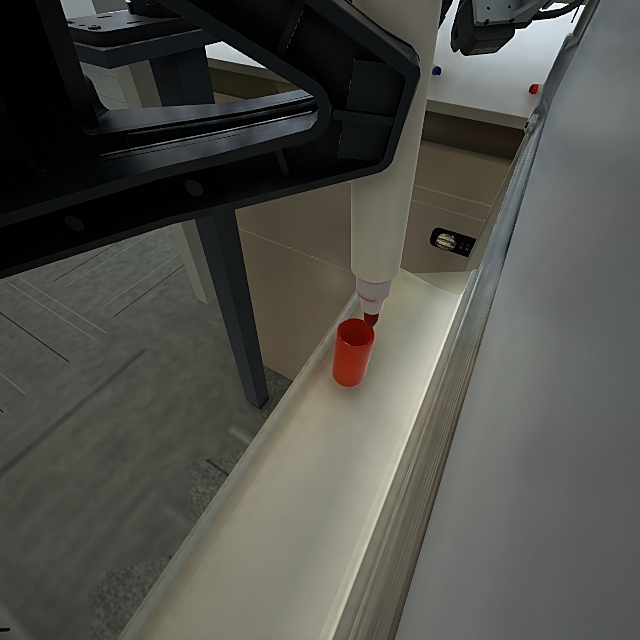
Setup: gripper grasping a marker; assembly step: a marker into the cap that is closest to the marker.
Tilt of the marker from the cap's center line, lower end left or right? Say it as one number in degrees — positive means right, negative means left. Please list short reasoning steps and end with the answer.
Lower end at (370, 326)
50 mm back along its center line: (387, 120)
If it were straight, that would be at (411, 121)
The difference has a component of 24.5 px left
At about 6.42 px/mm, that's 24.5 / 6.42 = 3.8 mm
Its upper end leans asin(3.8 / 50) = 4° that way, so its lower end points right
Answer: 4
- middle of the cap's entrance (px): (355, 332)
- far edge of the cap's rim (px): (358, 320)
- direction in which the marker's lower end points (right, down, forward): [0.06, 0.66, 0.75]
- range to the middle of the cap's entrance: 9.4 cm
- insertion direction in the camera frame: [-0.02, 0.66, 0.75]
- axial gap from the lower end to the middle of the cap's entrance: 3.0 mm
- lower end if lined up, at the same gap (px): (357, 325)
